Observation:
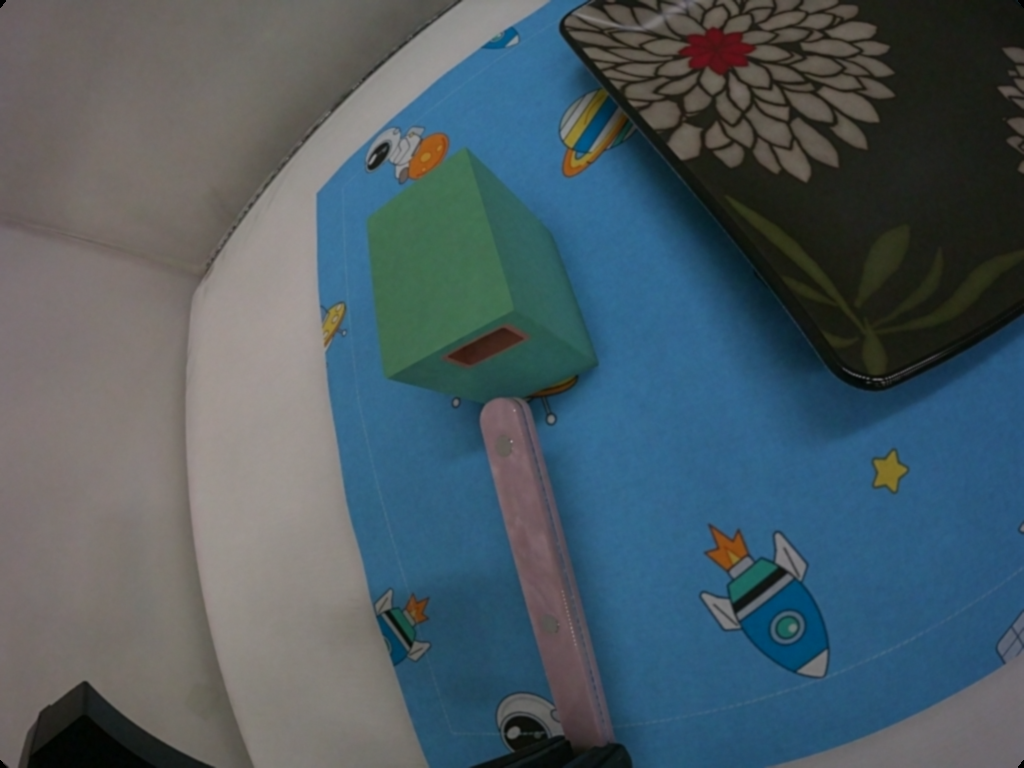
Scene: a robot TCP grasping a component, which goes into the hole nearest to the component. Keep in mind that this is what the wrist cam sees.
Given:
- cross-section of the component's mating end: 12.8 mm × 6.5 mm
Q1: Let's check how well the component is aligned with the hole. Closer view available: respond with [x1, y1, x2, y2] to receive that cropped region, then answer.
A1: [300, 220, 630, 550]
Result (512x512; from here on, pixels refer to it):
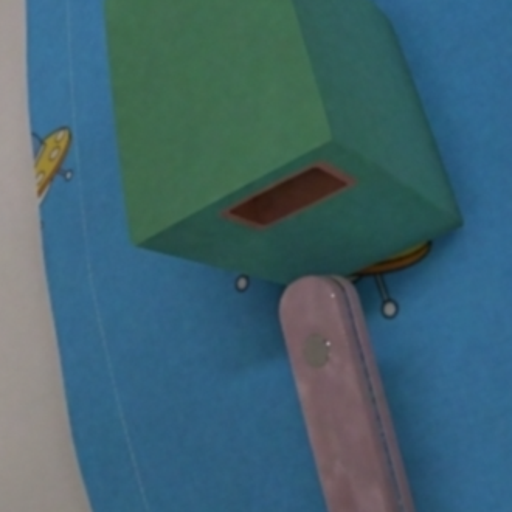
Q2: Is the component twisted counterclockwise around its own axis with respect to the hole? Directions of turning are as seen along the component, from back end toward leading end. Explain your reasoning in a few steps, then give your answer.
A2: Across its leading end, its midline runs from (292, 286) to (330, 269)
Matched to the hole, that would run from (288, 286) to (334, 269)
So it's rolled about 13° counterclockwise
Answer: Yes
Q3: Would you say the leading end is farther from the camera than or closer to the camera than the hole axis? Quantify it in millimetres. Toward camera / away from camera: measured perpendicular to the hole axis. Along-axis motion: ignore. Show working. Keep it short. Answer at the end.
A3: Leading end at (310, 278), hole at (288, 197)
Gap along the axis ≈ 12.3 mm
Pushed straight in, it lands at (293, 210)
Its miss has a component of 13.7 px farther from the camera
Scale that way ≈ 2.47 px/mm
Offset = 13.7 / 2.47 = 5.5 mm
Answer: 5.5 mm farther
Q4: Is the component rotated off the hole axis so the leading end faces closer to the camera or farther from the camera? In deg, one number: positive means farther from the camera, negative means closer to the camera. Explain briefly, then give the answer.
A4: If it were straight, the component would be seen about 72° from end-on
It's seen about 78° from end-on
Its back end leans 78 - 72 = 6° farther from the camera, so its leading end points closer to the camera
Answer: -6
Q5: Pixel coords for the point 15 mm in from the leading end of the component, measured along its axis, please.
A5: (333, 367)
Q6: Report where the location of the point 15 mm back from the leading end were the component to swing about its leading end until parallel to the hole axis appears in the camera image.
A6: (333, 366)
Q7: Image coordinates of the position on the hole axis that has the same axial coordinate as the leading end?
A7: (305, 268)
